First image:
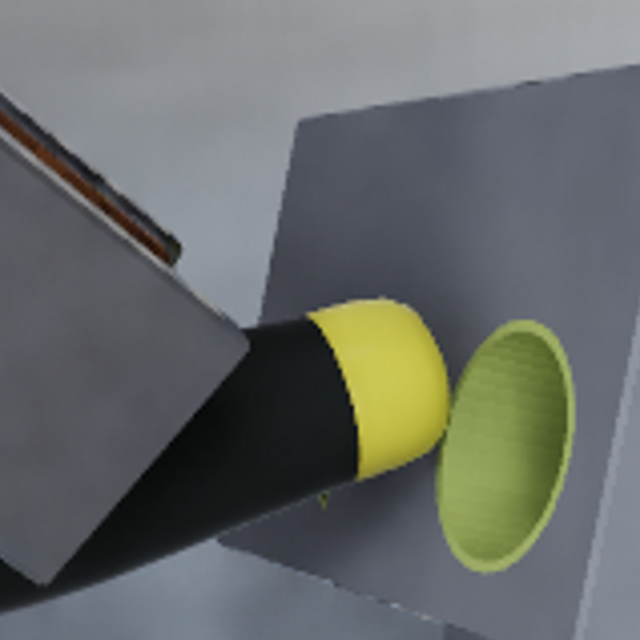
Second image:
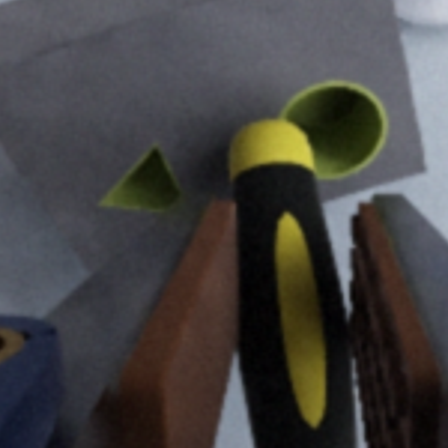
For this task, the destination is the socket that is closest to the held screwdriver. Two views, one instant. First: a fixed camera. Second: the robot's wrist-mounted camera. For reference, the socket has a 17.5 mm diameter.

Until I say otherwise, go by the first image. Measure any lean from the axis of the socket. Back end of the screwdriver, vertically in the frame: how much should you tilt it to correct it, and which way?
27°, up
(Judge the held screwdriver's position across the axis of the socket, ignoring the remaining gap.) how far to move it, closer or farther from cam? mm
closer, 10.2 mm
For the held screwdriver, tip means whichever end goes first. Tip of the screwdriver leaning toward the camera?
Yes
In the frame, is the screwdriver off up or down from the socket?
up
